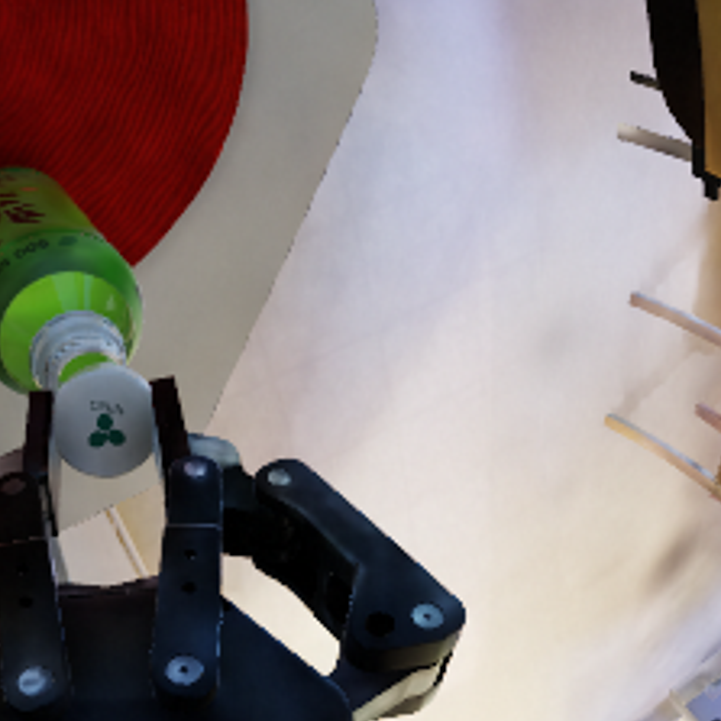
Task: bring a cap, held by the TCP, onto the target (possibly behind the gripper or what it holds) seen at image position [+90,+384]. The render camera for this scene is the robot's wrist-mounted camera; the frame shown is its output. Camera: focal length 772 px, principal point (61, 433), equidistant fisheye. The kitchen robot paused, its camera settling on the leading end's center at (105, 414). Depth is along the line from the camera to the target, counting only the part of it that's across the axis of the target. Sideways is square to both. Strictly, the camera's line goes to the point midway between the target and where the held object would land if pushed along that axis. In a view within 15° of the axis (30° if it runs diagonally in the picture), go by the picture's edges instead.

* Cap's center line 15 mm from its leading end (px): (105, 423)
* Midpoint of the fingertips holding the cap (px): (105, 412)
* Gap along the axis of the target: 0.019 m
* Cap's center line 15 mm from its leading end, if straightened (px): (118, 440)
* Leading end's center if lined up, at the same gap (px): (104, 413)
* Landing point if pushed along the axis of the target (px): (91, 384)
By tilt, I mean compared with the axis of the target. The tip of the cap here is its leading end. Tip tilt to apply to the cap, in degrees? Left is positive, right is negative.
+5°
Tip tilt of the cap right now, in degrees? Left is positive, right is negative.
-5°
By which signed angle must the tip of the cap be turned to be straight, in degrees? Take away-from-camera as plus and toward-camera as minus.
-23°
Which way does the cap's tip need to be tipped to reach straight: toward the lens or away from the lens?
Toward the lens, by 23°.
